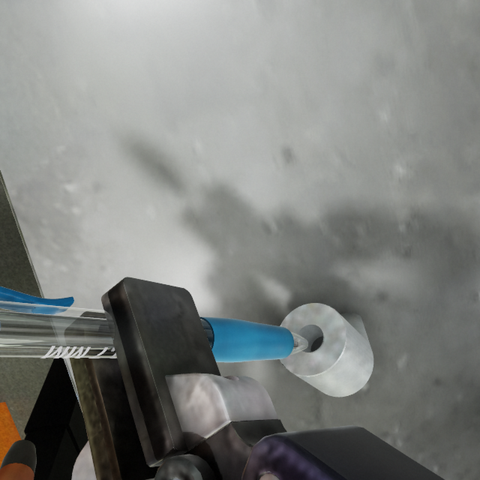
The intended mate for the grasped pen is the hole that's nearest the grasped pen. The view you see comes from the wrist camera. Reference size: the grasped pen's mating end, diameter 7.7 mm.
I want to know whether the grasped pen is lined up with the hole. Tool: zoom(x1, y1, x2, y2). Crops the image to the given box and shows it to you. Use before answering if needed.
zoom(230, 280, 330, 380)
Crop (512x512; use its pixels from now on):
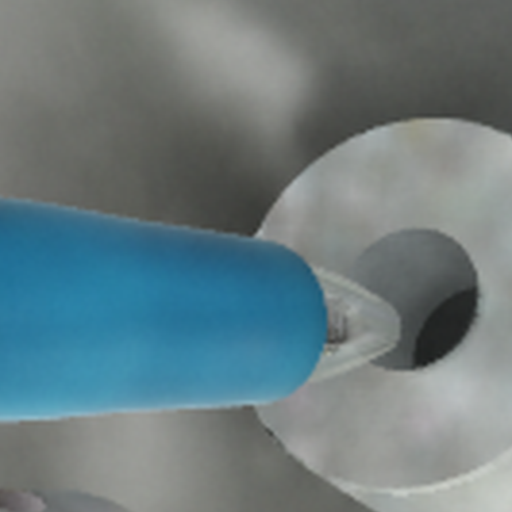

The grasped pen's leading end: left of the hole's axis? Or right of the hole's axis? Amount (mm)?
Left, 1 mm

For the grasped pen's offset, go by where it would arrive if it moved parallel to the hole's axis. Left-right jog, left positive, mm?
-1 mm

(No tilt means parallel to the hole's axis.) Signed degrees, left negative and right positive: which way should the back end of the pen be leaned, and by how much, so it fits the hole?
+8°

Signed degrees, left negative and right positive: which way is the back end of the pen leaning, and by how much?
-8°

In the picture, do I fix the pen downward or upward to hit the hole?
Fix it upward in the picture.

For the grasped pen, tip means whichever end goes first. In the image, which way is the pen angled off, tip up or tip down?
Tip up
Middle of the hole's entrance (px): (409, 298)
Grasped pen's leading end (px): (377, 327)
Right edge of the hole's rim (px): (479, 285)
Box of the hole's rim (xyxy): [340, 227, 479, 370]
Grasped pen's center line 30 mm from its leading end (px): (110, 314)
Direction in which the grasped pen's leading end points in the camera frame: [0.59, 0.17, 0.79]
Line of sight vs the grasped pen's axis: 30 degrees
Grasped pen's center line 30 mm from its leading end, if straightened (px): (166, 167)
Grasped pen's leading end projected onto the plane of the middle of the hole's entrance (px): (389, 336)
